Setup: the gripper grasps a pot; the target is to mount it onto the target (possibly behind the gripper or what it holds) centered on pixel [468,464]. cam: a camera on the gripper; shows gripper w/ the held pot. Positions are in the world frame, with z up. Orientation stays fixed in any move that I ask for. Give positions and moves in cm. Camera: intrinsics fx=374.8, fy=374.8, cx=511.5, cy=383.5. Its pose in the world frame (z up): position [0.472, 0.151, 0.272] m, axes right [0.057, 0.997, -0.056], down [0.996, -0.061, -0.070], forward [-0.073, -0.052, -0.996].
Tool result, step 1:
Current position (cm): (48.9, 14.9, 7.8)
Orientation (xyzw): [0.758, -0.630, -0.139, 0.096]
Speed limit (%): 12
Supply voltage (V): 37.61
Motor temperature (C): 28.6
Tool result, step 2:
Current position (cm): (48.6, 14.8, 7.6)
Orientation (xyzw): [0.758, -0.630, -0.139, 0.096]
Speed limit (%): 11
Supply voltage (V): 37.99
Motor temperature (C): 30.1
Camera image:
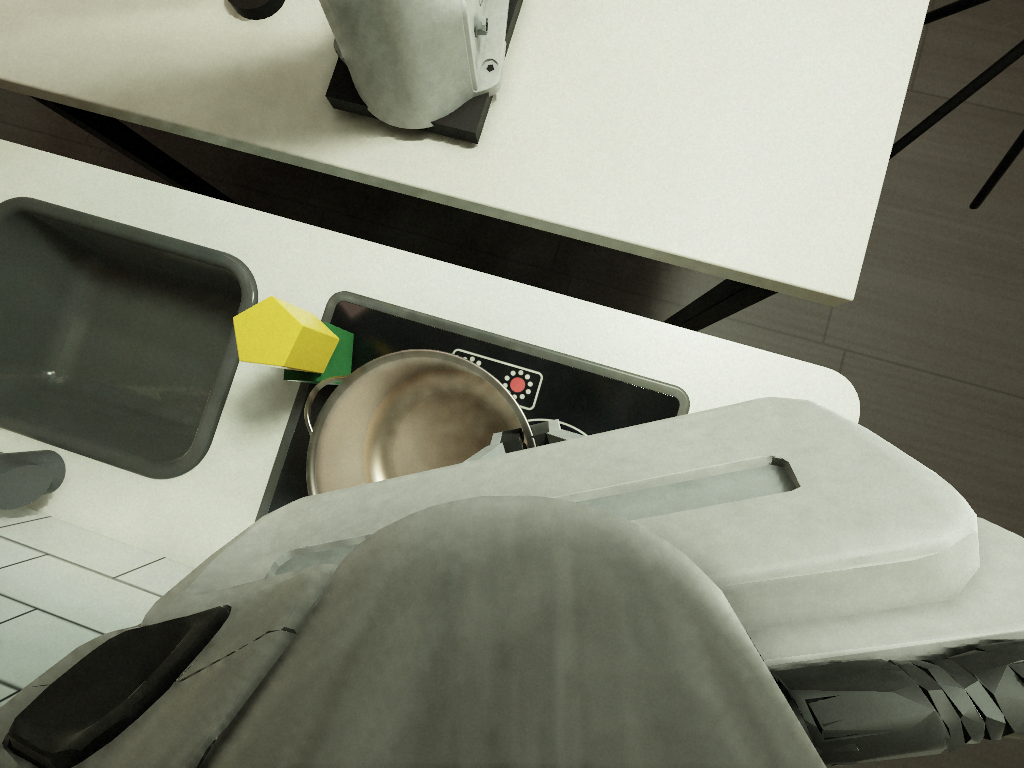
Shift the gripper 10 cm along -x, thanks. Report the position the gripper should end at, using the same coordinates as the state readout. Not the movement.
(38.6, 14.8, 7.6)
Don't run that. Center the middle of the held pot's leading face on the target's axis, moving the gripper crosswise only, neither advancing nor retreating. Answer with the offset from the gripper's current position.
(1.0, 0.4, 0.0)
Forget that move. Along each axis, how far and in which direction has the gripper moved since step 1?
(-0.3, -0.1, -0.2)
